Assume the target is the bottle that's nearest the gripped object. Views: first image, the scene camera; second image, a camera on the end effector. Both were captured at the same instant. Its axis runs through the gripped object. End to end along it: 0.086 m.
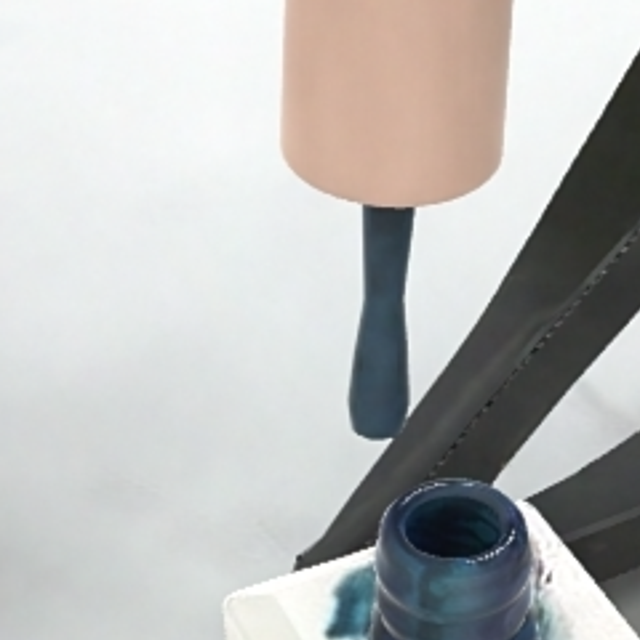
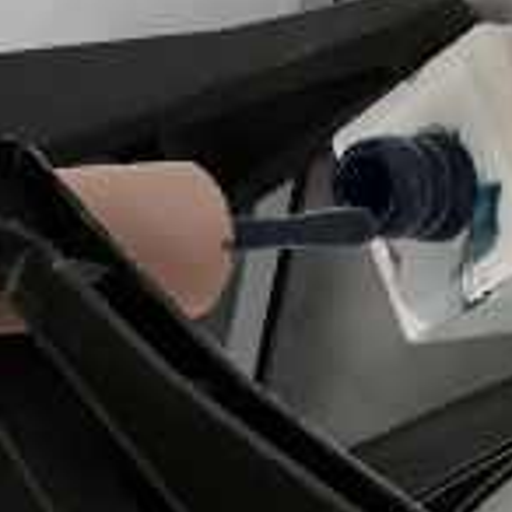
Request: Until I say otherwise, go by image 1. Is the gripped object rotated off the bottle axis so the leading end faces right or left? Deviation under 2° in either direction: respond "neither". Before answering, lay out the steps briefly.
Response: Leading end at [376, 433]
30 mm back along its center line: [394, 86]
If it were straight, that would be at [367, 90]
The difference has a component of 27.2 px right
At about 14.72 px/mm, that's 27.2 / 14.72 = 1.8 mm
Its back end leans asin(1.8 / 30) = 3° that way, so its leading end points left
So: Left
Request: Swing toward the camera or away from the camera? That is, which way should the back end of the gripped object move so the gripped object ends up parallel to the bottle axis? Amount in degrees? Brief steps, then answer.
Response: If it were straight, the gripped object would be seen about 51° from end-on
It's seen about 52° from end-on
Its back end leans 52 - 51 = 1° away from the camera, so its leading end points toward the camera
So: 1° toward
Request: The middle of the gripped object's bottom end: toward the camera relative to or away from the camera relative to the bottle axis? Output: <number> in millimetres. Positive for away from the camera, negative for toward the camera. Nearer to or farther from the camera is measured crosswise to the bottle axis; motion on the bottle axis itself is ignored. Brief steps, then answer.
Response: Image 1: leading end at [376, 433], bottle at [453, 521]
Image 2: leading end at [370, 226], bottle at [362, 187]
Let g be the gap along the axis, d the offset away from image 1's camera, and s the offset to the right in image 1
s ≈ -5.9 mm
In image 1 it looks 6.7 mm out along the axis: 0.75 g + 0.66 d + 0.02 s = 6.7
In image 2 it looks 4.3 mm across the axis (down is positive): 1.0 d + 0.03 s = 4.3
Solving: g = 5.2 mm, d = 4.5 mm
So: 4.5
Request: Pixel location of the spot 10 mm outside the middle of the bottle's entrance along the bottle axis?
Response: [454, 419]
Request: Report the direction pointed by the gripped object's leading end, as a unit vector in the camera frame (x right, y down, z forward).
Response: [-0.06, 0.80, 0.60]
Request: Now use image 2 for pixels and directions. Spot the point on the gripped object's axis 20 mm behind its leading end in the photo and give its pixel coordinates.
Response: [226, 236]
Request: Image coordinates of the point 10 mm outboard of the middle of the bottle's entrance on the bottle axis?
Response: [300, 188]
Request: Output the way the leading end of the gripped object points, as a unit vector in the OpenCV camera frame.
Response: [0.76, -0.09, 0.65]
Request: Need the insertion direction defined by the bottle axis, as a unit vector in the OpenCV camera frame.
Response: [0.72, -0.07, 0.69]
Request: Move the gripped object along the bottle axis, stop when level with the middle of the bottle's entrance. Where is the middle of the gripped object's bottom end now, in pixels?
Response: [402, 225]
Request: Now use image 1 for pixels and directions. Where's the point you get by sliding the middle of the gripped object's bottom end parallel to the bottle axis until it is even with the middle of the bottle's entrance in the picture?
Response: [378, 484]
